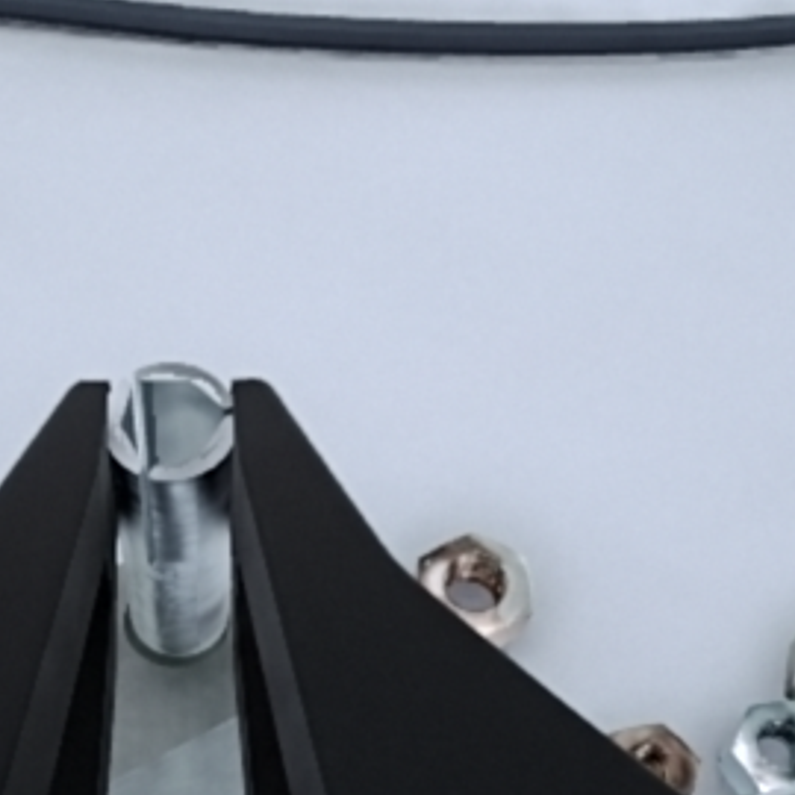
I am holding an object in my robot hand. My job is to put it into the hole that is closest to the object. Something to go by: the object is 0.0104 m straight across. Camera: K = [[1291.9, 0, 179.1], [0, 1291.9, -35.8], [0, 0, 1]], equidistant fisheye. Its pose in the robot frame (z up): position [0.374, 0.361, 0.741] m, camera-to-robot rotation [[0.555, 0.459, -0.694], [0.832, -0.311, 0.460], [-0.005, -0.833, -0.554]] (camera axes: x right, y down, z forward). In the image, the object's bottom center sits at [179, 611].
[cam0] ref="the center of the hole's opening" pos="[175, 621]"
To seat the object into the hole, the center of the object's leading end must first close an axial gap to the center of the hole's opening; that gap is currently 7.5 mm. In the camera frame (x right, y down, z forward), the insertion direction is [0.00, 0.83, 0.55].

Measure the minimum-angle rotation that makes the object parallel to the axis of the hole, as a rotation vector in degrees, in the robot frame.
[-6, -7, 0]

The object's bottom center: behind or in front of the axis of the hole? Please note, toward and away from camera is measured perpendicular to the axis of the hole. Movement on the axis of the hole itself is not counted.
in front

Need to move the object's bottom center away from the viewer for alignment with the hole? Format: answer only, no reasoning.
yes

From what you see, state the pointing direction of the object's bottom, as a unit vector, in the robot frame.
[-0.12, 0.10, -0.99]
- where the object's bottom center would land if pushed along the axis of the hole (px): [179, 641]

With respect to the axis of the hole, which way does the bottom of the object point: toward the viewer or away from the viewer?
away

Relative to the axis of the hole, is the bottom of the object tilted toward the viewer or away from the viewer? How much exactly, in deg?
away, 9.0 degrees

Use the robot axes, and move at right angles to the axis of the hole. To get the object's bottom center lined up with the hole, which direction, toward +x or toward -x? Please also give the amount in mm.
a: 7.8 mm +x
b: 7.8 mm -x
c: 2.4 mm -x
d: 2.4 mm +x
c
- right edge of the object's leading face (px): [228, 610]

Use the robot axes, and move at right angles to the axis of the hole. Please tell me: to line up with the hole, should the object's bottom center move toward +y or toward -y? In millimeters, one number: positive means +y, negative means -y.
1.1
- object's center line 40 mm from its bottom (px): [171, 457]

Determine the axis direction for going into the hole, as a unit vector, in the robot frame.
[0.00, 0.00, -1.00]
